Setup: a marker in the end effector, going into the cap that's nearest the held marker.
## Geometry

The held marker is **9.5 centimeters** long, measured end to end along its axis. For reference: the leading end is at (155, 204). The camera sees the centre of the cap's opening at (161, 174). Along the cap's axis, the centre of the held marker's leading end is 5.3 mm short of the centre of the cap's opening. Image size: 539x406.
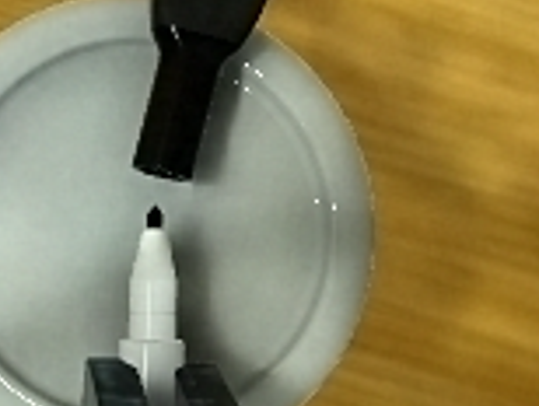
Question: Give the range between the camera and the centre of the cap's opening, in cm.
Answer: 17.8 cm

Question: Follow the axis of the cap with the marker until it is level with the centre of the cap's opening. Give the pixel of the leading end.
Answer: (163, 170)

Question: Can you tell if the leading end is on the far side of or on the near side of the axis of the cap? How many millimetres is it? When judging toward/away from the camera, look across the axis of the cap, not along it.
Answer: Can't tell exactly from this view: somewhere between 8 mm to the near side and 10 mm to the far side. I'd look again from closer, or from another side.

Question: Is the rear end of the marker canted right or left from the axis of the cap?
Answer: right
